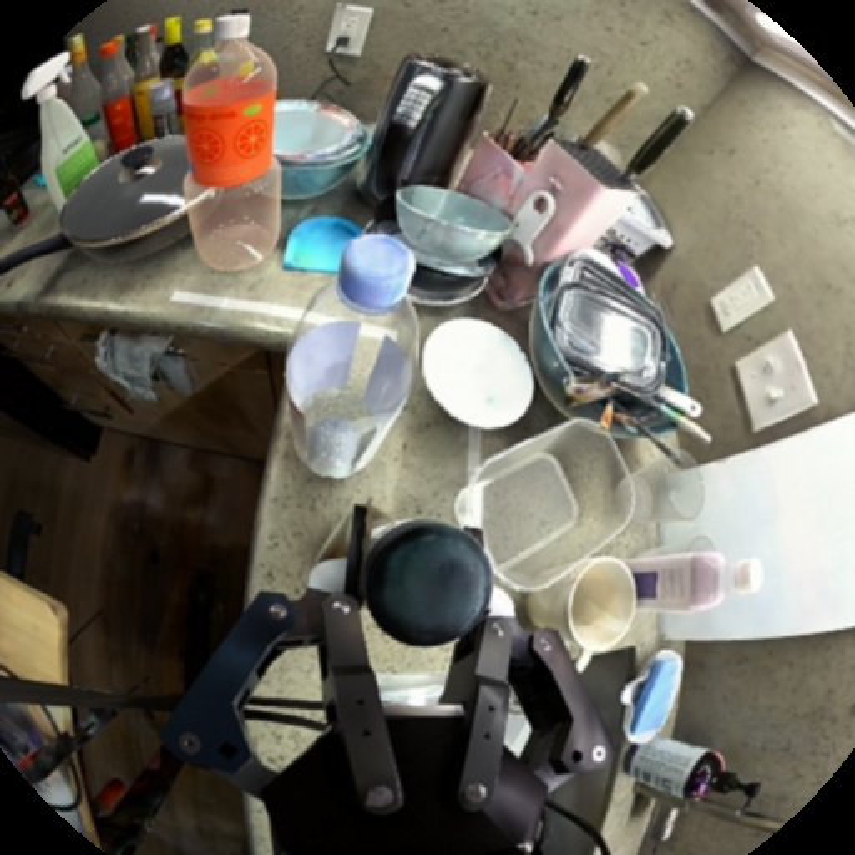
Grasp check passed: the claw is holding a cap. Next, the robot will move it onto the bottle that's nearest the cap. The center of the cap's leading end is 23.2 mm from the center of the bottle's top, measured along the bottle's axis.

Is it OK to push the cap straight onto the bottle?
Not yet. Tilt the cap's rear end 3 degrees to the right and 13 degrees toward the top of the picture, pivoting on its leading end. Shift the cap 0.0028 m to the right and 0.0051 m toward the top of the picture. Then guide it straight on.
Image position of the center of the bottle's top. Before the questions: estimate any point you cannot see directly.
(412, 561)
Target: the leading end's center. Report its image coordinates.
(422, 577)
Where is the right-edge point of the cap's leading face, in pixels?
(478, 576)
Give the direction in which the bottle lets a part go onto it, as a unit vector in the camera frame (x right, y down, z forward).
[-0.30, 0.33, 0.90]
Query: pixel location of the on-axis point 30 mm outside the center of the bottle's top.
(436, 562)
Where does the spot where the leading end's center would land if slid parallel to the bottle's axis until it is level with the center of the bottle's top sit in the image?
(405, 574)
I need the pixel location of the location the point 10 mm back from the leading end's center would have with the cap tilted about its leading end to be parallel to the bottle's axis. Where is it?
(431, 578)
